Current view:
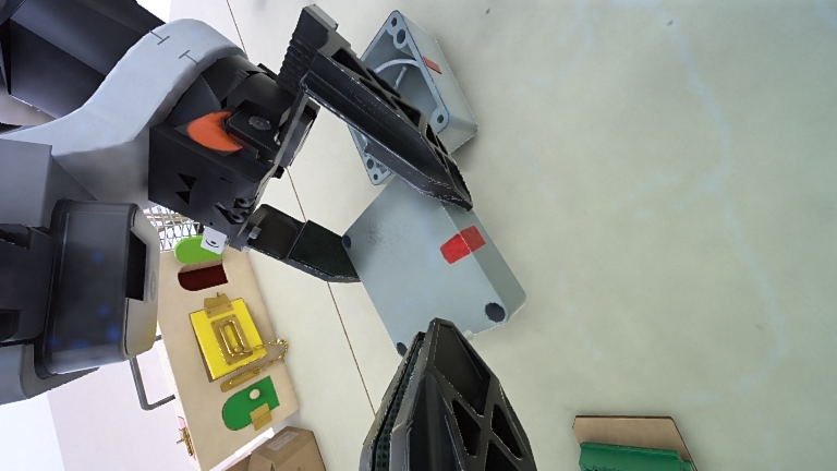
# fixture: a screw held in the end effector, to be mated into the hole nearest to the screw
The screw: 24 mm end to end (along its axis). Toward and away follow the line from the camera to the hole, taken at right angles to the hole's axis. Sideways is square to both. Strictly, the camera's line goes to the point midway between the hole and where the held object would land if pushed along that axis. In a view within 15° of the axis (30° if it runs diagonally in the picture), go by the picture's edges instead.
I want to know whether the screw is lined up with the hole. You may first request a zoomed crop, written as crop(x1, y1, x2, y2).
crop(420, 260, 530, 370)
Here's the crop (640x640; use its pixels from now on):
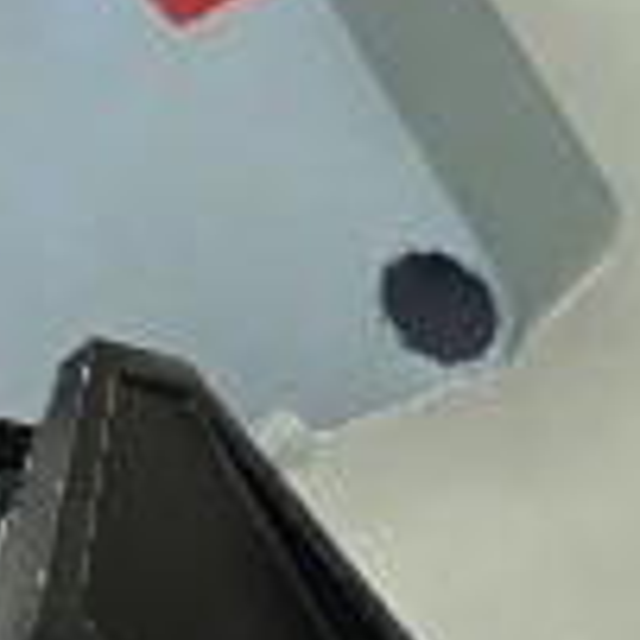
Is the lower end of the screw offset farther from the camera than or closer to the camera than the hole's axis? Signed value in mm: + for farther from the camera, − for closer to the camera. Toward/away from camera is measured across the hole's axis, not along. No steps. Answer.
0
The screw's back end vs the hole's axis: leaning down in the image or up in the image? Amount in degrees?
Can't tell exactly from this view: probably between 43 deg up and 1 deg up. A closer look or another angle would help.
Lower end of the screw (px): x=286, y=440
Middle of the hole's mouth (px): x=436, y=308
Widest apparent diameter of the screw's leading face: 80 px
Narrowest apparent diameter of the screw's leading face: 61 px
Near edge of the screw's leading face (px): x=310, y=419
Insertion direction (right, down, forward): [0.62, -0.16, 0.77]
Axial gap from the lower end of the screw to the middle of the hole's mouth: 21 mm
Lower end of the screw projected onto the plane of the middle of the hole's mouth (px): x=430, y=303
